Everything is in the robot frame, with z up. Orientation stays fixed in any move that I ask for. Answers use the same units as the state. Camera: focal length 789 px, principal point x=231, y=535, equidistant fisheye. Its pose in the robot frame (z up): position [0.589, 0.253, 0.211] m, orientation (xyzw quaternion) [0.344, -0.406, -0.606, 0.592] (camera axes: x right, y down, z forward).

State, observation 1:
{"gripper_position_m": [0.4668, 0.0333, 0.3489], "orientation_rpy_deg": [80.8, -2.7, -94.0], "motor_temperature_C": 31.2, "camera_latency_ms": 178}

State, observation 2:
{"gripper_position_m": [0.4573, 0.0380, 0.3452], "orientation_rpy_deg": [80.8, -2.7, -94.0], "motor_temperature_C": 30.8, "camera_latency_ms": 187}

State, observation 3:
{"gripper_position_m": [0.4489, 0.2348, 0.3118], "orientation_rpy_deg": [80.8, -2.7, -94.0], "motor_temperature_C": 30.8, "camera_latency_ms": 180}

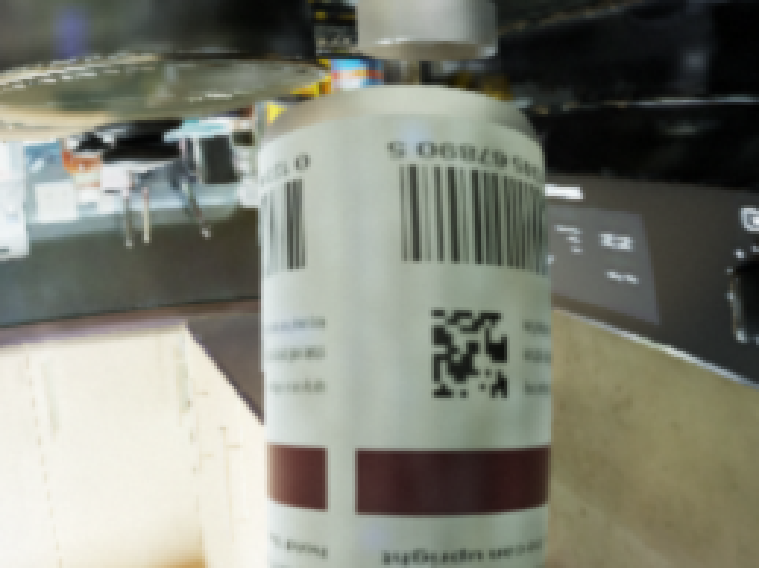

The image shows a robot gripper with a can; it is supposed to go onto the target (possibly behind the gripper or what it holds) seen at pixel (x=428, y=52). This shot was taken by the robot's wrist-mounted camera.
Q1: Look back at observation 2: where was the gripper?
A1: [0.4573, 0.0380, 0.3452]

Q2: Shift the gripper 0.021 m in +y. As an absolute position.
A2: [0.4489, 0.2558, 0.3118]
